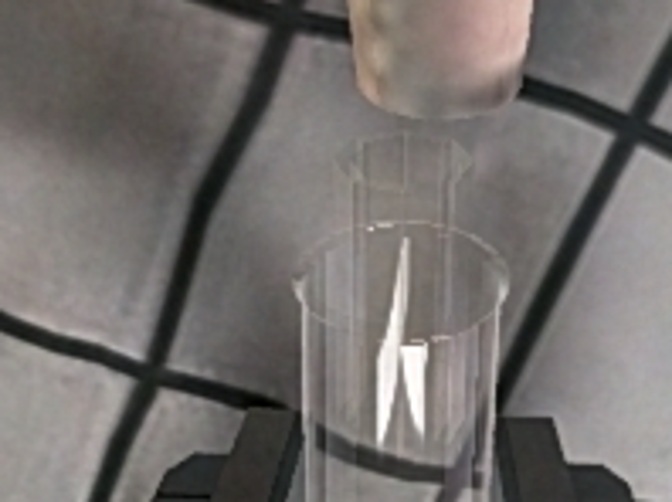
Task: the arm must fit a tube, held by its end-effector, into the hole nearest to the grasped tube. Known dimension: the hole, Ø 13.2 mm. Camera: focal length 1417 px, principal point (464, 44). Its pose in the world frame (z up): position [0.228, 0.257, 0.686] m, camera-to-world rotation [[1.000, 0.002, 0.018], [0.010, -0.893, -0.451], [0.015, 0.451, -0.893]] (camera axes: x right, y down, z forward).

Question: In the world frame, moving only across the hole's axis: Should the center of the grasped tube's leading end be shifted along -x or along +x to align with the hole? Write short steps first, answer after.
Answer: Move right ≈ 3.3 mm, along [1.00, 0.00, -0.01]
Move to the far side ≈ -0.2 mm, along [-0.01, -0.02, -1.00]
x: 3.3 × 1.0 + -0.2 × -0.01 = 3.3 mm
Answer: +x

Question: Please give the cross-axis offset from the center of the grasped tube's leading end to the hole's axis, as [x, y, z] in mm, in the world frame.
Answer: [3.3, 0.0, 0.2]

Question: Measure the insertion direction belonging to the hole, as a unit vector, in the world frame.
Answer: [0.00, 1.00, -0.02]

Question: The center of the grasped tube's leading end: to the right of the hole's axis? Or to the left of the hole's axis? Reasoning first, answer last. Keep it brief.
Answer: Leading end at (404, 159), hole at (439, 82)
Gap along the axis ≈ 8.2 mm
Pushed straight in, it lands at (403, 81)
Its miss has a component of 36.3 px left
Scale that way ≈ 11.06 px/mm
Offset = 36.3 / 11.06 = 3.3 mm
Answer: Left

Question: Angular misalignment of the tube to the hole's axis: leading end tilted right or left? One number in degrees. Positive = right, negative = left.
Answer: 1

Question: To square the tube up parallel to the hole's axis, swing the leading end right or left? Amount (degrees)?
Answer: Left, 1 deg
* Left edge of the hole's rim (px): (365, 82)
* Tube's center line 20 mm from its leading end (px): (400, 340)
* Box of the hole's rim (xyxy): [366, 50, 512, 117]
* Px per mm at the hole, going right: 11.1
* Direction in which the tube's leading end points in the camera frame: [0.03, -0.92, -0.39]
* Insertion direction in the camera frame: [0.01, -0.90, -0.43]
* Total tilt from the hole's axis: 3 deg
